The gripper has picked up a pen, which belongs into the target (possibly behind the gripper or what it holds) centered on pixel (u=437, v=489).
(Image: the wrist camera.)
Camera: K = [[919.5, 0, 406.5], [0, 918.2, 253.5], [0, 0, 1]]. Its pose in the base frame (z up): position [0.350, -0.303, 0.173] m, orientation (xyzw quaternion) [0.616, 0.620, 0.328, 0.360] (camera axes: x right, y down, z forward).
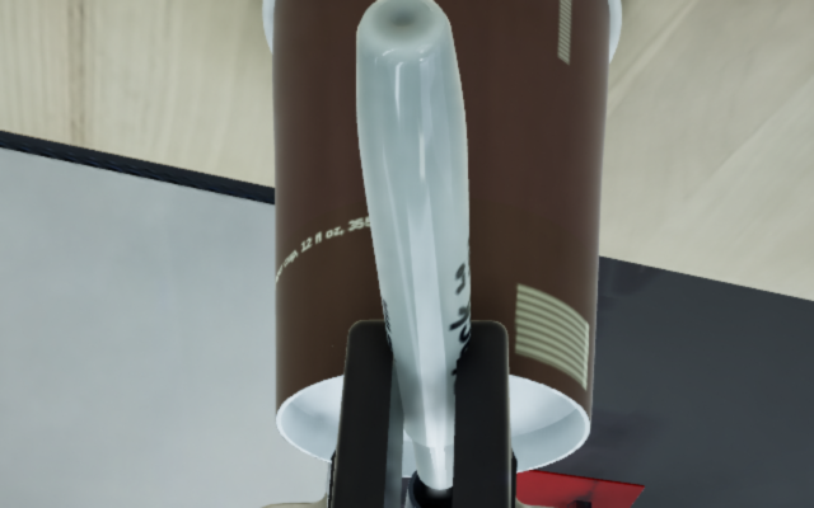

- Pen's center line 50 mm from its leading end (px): (430, 350)
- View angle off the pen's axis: 19°
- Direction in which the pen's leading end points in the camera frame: [0.06, 0.52, 0.85]
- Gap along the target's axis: 19.8 mm
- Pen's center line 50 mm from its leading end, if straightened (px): (464, 351)
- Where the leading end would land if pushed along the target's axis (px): (433, 497)

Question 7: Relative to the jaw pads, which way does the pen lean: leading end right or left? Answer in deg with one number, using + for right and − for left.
0

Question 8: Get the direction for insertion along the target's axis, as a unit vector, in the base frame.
[1.00, -0.06, 0.00]

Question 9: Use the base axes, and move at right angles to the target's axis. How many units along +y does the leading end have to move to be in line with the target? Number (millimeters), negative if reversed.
0.8

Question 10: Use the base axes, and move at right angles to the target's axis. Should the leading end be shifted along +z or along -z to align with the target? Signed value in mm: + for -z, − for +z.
1.7

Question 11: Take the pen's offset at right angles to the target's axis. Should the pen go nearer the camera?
No

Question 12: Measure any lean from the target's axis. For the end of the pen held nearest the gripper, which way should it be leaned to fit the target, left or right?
right

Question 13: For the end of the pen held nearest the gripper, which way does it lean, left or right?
left

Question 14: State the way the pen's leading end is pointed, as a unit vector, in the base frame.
[1.00, 0.04, -0.01]

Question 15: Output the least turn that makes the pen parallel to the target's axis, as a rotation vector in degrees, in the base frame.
[0, 0, -6]
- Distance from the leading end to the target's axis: 1.9 mm
